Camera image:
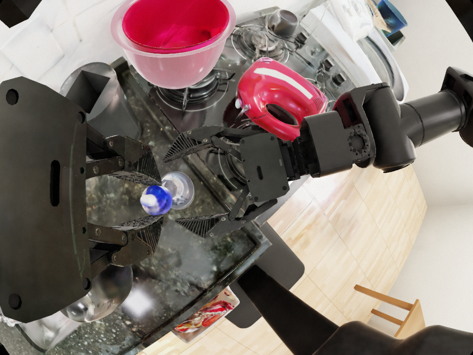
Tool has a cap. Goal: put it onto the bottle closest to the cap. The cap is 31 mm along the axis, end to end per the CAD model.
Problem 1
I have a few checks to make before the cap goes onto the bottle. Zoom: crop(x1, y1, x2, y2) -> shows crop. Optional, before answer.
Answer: crop(110, 160, 210, 260)
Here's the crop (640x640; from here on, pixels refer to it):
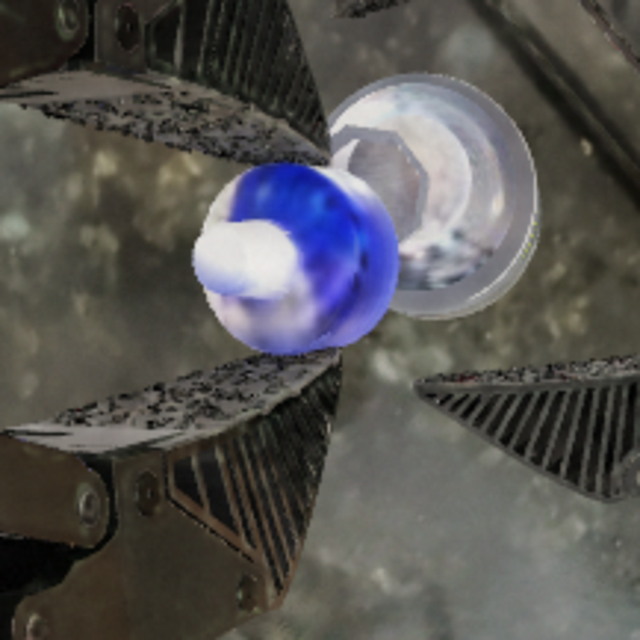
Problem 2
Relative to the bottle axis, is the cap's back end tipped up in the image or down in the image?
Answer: down
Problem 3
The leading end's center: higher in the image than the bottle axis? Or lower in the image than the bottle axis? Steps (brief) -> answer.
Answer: Leading end at x=320, y=258, bottle at x=363, y=190
Gap along the axis ≈ 21.3 mm
Pushed straight on, it lands at x=334, y=258
Its miss has a component of 69.0 px down in the image
Scale that way ≈ 5.57 px/mm
Offset = 69.0 / 5.57 = 12.4 mm
Answer: lower
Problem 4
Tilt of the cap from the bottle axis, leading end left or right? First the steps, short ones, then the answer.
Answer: Leading end at x=320, y=258
30 mm back along its center line: x=222, y=259
If it were straight, that would be at x=294, y=256
The difference has a component of 74.2 px left
At about 6.76 px/mm, that's 74.2 / 6.76 = 11.0 mm
Its back end leans asin(11.0 / 30) = 22° that way, so its leading end points right
Answer: right
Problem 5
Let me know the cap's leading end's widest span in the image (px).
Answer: 184 px
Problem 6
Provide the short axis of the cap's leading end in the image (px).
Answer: 156 px
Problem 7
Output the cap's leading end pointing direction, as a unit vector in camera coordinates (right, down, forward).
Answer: [0.12, 0.09, 0.99]
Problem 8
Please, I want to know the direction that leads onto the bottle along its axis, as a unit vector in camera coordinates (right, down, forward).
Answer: [-0.25, 0.12, 0.96]
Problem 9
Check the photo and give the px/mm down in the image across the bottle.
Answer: 5.6
